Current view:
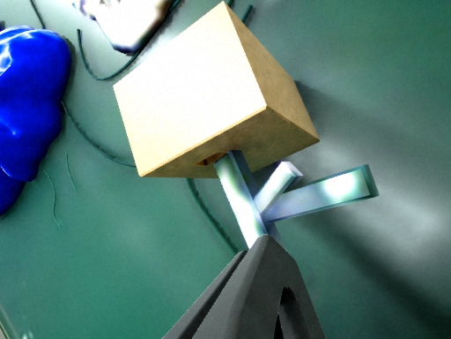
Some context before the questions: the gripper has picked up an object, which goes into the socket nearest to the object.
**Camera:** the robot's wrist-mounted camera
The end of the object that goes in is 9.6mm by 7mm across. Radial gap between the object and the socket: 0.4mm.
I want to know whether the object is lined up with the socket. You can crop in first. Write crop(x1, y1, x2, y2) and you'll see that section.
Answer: crop(140, 90, 290, 240)
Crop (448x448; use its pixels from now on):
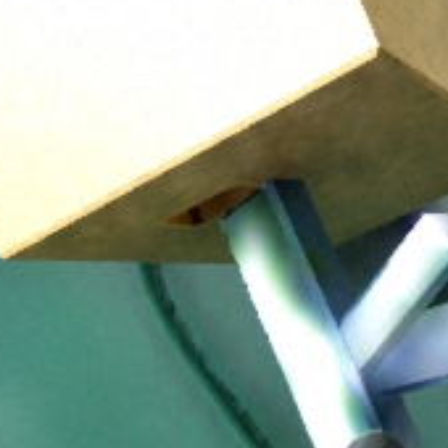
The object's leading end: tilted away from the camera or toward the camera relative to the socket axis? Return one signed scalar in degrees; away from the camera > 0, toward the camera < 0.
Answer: 2
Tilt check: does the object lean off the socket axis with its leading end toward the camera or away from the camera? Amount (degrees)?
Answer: away, 2°
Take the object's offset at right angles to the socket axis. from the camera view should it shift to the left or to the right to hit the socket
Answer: to the left
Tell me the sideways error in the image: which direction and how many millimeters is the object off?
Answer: Right, 5.0 mm
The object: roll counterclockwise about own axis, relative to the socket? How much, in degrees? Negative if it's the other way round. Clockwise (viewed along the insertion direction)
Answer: 14
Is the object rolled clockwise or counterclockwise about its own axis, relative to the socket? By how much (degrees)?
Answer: counterclockwise, 14°
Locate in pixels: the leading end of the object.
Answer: (259, 197)
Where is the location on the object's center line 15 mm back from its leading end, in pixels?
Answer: (307, 320)
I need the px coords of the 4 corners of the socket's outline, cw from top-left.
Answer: (161, 223), (235, 184), (268, 190), (197, 226)
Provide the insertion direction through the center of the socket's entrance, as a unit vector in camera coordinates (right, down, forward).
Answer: [-0.33, -0.92, 0.21]
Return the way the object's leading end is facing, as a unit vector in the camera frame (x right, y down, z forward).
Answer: [-0.34, -0.91, 0.25]
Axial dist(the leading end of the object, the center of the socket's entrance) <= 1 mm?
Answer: yes
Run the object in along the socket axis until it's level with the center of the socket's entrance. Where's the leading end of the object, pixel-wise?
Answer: (257, 191)
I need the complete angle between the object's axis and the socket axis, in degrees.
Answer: 2°
